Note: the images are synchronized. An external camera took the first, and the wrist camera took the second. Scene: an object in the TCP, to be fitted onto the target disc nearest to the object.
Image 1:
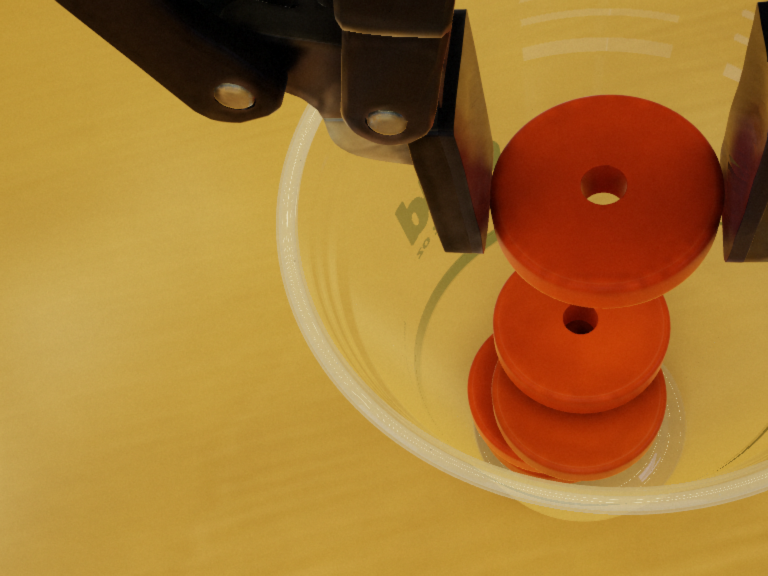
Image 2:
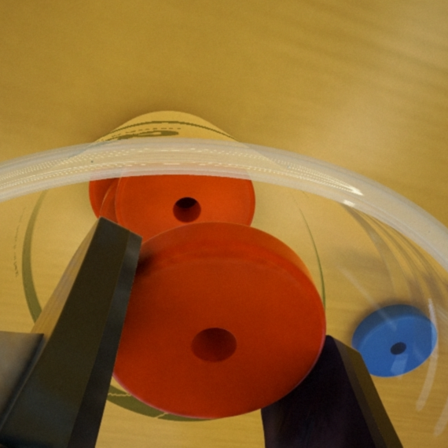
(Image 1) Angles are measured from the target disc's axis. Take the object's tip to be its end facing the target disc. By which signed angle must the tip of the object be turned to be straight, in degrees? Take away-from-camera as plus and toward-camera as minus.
-2°

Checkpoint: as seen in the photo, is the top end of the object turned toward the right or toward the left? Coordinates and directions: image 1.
left

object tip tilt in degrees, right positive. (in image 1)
3

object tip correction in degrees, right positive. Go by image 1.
-3

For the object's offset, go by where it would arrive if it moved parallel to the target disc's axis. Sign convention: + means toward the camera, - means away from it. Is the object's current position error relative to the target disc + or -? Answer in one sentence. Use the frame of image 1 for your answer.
The error is -.

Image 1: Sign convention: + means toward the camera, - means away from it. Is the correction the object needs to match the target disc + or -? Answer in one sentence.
The correction is +.

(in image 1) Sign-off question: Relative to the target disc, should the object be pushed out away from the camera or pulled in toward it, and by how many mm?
In toward the camera, 1.5 mm

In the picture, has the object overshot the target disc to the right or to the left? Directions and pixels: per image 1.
It has overshot to the right.
